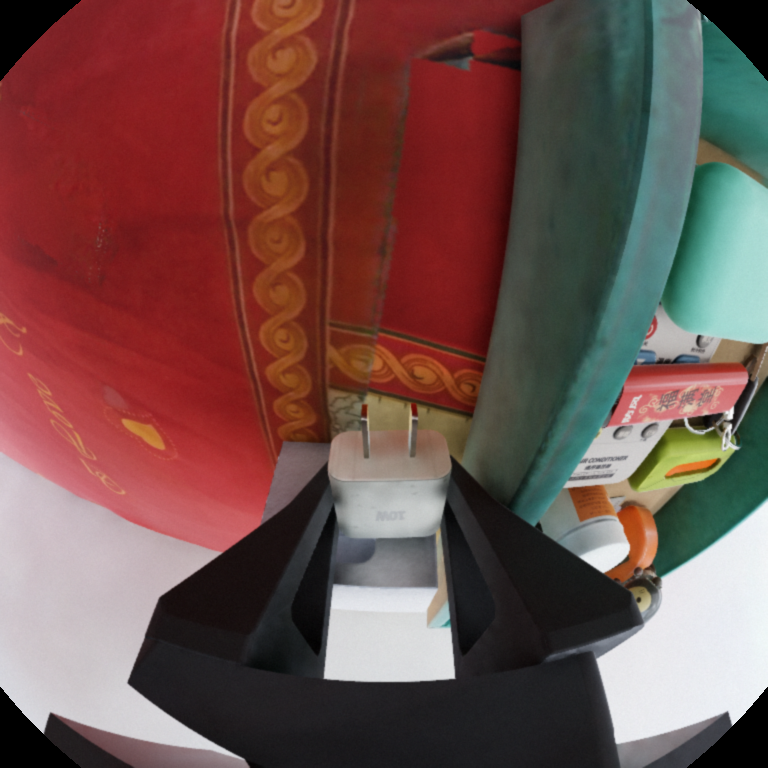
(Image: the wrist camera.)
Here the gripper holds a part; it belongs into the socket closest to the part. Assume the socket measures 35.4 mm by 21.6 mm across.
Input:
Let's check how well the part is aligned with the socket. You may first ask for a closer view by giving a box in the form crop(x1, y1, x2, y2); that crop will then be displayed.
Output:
crop(140, 330, 530, 720)
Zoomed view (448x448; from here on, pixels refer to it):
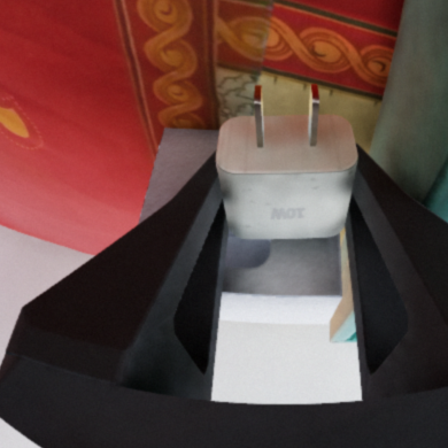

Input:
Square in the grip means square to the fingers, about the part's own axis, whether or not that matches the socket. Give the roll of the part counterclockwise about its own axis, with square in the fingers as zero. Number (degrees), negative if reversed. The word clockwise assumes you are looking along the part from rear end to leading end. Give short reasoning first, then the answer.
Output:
Across its leading end, its midline runs from (229, 212) to (343, 209)
Square in the fingers, that would run from (229, 211) to (343, 210)
So it's rolled about 1° counterclockwise
Final answer: 1

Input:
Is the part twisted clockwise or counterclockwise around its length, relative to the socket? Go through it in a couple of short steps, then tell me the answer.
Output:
Across its leading end, its midline runs from (229, 212) to (343, 209)
Matched to the socket, that would run from (229, 209) to (343, 212)
So it's rolled about 3° counterclockwise
Final answer: Counterclockwise

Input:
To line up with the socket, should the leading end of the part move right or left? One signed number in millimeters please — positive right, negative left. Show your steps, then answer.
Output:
Leading end at (286, 211), socket at (213, 233)
Gap along the axis ≈ 5.4 mm
Pushed straight in, it lands at (286, 219)
Its miss has a component of 74.3 px right
Scale that way ≈ 3.21 px/mm
Offset = 74.3 / 3.21 = 23.1 mm
Final answer: -23.1

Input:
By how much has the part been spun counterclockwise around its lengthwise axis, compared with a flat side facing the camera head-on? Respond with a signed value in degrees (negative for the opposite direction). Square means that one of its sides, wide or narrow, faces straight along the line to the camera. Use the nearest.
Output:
2

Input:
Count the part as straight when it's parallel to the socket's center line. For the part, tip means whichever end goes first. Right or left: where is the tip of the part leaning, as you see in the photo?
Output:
left

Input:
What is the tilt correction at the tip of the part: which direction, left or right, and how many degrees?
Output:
Right, 3°

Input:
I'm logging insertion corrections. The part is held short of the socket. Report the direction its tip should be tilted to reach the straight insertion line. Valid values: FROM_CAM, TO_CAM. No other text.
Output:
FROM_CAM

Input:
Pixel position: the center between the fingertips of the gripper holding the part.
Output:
(286, 162)

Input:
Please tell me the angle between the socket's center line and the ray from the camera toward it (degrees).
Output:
25

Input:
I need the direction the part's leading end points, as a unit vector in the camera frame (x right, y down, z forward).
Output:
[0.01, 0.84, 0.54]
